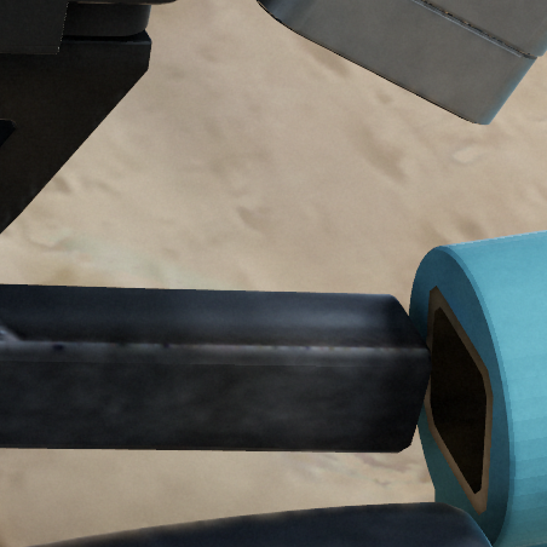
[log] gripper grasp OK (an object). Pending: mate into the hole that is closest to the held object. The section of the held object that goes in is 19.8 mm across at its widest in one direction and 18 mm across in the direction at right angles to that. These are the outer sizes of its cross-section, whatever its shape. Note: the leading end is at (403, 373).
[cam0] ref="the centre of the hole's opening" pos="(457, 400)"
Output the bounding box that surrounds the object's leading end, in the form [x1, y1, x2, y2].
[372, 294, 435, 452]
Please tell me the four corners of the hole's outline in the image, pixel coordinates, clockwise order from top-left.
(435, 296), (488, 384), (480, 505), (428, 415)
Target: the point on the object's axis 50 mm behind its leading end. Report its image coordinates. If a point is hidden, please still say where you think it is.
(79, 369)
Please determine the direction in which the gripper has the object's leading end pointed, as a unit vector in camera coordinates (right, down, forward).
[0.91, 0.00, 0.40]
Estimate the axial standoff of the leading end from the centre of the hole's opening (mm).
3.7 mm
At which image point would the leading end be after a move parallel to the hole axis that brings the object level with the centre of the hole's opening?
(427, 369)
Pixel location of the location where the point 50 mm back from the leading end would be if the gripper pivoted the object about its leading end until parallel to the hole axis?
(71, 425)
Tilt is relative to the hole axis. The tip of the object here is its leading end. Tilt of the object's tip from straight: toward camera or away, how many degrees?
Away, 7°
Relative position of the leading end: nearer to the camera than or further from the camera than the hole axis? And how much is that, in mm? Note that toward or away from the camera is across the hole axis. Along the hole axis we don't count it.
Further, 12.3 mm
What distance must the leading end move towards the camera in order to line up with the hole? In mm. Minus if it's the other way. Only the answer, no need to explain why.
12.3
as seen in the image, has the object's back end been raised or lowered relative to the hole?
it's been raised.
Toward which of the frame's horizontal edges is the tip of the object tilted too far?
Toward the bottom edge
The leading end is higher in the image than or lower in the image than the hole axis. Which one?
Higher
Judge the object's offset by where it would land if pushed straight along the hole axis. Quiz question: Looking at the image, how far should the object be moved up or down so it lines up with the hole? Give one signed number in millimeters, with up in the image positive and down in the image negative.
-5.1 mm
